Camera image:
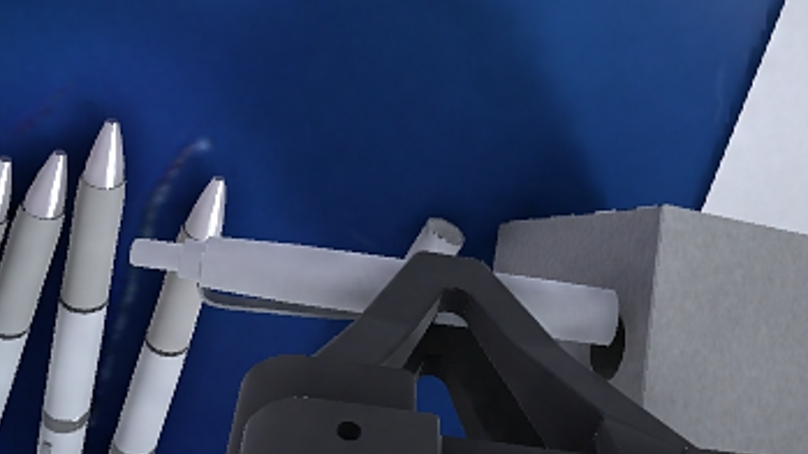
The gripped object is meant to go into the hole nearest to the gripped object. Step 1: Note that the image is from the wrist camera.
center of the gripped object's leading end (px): [609, 317]
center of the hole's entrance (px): [606, 344]
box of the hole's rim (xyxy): [589, 307, 625, 381]
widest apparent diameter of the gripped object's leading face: 56 px
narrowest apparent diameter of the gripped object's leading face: 17 px
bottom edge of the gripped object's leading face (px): [606, 345]
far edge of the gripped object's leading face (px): [601, 316]
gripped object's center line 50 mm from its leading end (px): [371, 285]
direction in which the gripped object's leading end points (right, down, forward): [0.97, 0.17, 0.19]
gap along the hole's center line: 2 mm
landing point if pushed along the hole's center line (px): [617, 318]
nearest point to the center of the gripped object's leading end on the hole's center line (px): [598, 343]
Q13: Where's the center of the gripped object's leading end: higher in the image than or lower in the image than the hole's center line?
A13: higher
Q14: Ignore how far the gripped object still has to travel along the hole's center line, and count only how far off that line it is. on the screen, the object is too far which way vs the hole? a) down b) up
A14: b
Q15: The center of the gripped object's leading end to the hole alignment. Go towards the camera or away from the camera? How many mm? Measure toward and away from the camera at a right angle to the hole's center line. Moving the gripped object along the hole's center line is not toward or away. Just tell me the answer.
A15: away, 3 mm
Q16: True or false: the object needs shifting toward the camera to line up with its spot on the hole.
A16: False
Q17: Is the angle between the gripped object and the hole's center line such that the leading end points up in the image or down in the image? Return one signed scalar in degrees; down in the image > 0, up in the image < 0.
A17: -2
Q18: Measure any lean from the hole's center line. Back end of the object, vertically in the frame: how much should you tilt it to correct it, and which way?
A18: 2°, up
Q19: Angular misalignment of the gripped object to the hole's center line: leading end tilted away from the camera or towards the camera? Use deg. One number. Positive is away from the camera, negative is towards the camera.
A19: -10
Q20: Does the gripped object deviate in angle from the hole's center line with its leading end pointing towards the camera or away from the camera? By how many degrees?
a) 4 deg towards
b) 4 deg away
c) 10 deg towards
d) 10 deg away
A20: c
